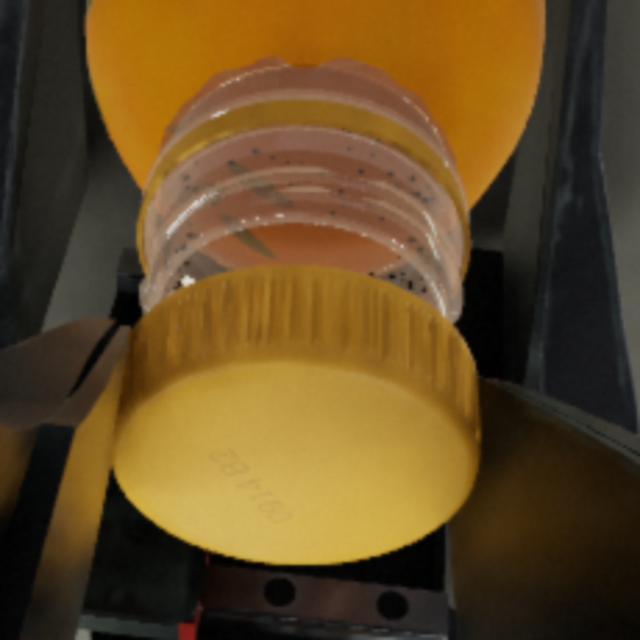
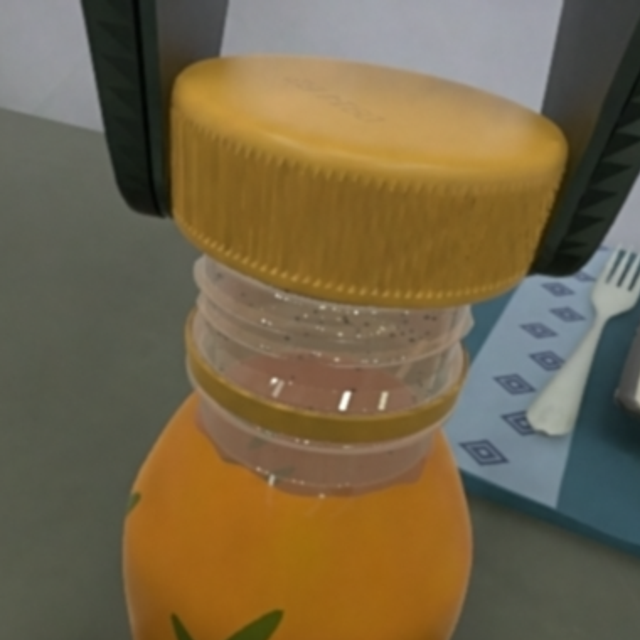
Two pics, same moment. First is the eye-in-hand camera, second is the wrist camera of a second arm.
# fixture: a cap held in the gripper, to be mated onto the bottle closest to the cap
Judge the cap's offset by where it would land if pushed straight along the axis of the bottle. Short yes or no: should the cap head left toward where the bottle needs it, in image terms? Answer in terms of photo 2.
Yes
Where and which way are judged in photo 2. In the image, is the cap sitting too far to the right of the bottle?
Yes
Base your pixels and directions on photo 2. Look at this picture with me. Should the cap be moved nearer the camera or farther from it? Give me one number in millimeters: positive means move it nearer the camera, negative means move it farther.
-5 mm
